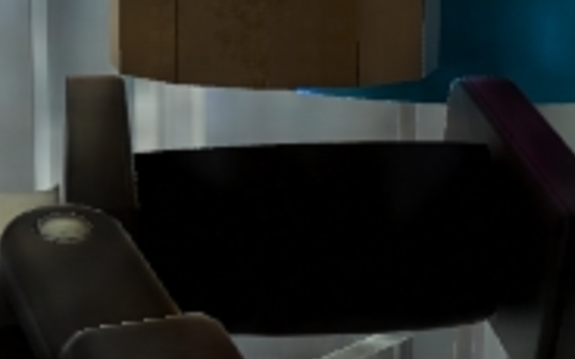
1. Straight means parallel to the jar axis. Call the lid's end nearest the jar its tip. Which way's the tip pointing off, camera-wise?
Away from the camera.

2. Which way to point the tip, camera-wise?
Toward the camera.

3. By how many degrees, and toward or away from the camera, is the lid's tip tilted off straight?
15 degrees, away from the camera.

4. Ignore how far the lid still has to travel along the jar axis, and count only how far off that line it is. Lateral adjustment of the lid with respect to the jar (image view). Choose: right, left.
Left

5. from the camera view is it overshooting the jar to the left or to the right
to the right

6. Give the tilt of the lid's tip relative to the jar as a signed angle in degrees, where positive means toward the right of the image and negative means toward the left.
-3°

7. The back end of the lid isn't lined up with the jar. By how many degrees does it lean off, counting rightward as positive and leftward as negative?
+3°

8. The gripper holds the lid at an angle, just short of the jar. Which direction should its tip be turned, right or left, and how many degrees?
Right, 3 degrees
